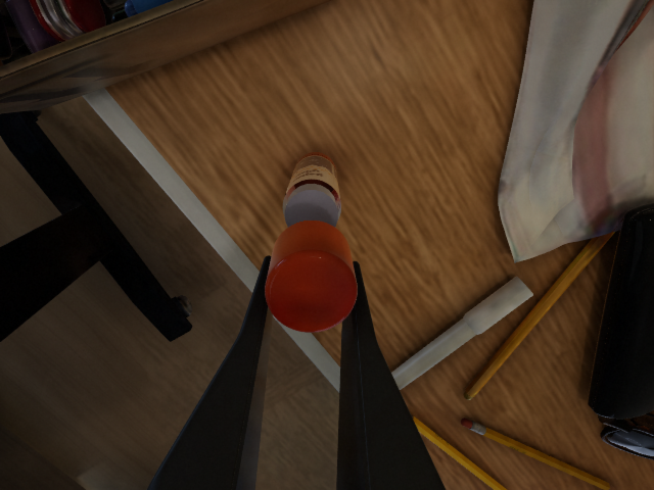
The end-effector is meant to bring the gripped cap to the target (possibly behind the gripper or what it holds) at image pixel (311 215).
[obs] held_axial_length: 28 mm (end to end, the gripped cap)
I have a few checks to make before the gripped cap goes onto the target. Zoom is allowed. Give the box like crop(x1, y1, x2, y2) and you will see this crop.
crop(220, 170, 370, 320)
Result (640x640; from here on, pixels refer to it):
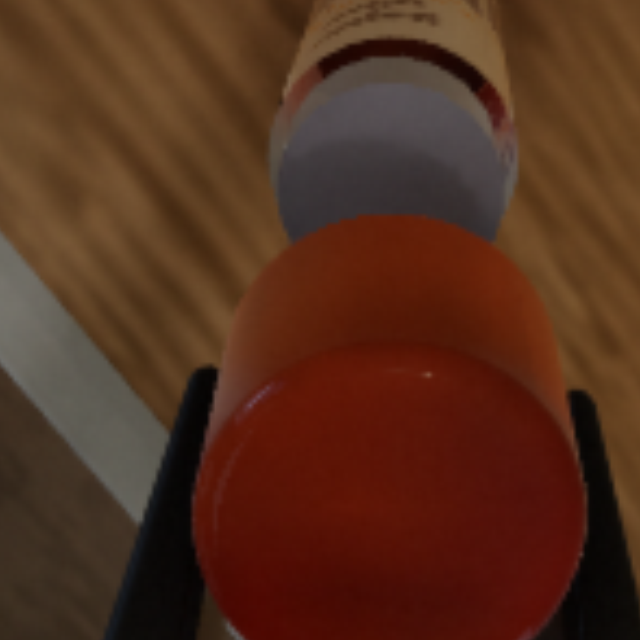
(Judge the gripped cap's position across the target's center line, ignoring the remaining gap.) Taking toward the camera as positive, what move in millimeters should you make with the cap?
5 mm
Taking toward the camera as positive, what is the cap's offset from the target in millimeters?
-5 mm
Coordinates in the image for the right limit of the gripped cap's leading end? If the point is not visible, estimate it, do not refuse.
[557, 373]
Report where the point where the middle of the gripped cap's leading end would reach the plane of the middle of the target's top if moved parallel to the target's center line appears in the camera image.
[393, 243]
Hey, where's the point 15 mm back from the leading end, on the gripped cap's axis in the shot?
[395, 453]
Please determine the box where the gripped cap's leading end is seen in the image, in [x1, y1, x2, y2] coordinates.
[223, 212, 557, 521]
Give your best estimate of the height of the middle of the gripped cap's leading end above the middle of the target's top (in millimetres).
32
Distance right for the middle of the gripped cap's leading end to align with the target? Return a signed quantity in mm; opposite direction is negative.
0
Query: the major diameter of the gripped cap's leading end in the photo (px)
334
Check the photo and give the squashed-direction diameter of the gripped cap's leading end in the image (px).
307
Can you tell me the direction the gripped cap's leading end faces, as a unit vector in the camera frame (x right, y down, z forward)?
[-0.05, -0.37, 0.93]
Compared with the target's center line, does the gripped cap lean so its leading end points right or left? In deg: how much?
1° left
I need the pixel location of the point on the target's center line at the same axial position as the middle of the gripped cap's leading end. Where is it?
[388, 314]
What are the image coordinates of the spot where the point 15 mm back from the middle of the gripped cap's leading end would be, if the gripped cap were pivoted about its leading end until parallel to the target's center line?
[390, 453]
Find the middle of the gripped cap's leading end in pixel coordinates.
[391, 372]
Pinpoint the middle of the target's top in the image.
[391, 194]
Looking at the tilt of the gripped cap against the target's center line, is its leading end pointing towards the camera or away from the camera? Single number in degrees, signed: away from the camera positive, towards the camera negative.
0
